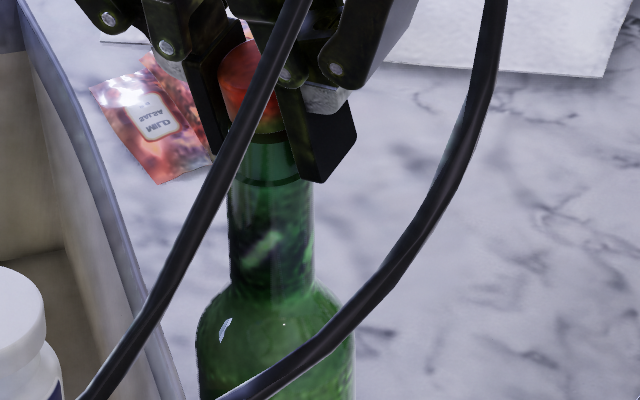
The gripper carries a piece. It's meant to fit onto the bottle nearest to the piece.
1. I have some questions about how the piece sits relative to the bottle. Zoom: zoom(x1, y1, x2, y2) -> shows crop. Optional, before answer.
zoom(170, 10, 360, 200)
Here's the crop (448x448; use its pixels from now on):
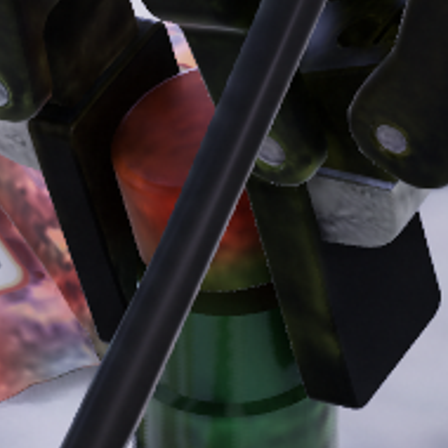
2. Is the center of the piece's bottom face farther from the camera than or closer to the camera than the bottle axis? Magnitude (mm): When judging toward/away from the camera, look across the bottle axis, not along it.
2.0 mm farther
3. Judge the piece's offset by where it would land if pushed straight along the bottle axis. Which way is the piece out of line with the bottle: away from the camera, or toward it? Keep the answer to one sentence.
It is out of line away from the camera.
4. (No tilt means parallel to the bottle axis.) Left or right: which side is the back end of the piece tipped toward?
Left
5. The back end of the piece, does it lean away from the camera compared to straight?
No
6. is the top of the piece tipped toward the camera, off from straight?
yes
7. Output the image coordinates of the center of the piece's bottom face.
(243, 222)
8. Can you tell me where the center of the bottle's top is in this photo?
(229, 260)
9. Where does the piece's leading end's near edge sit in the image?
(246, 290)
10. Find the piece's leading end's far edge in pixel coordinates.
(239, 156)
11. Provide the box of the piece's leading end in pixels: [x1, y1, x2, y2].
[138, 153, 348, 294]
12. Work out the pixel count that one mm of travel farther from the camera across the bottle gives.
4.8
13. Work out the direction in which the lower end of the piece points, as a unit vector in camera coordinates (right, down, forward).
[0.21, 0.73, 0.65]
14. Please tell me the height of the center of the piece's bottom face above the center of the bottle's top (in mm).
4.0
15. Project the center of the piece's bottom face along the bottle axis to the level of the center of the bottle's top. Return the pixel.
(243, 250)
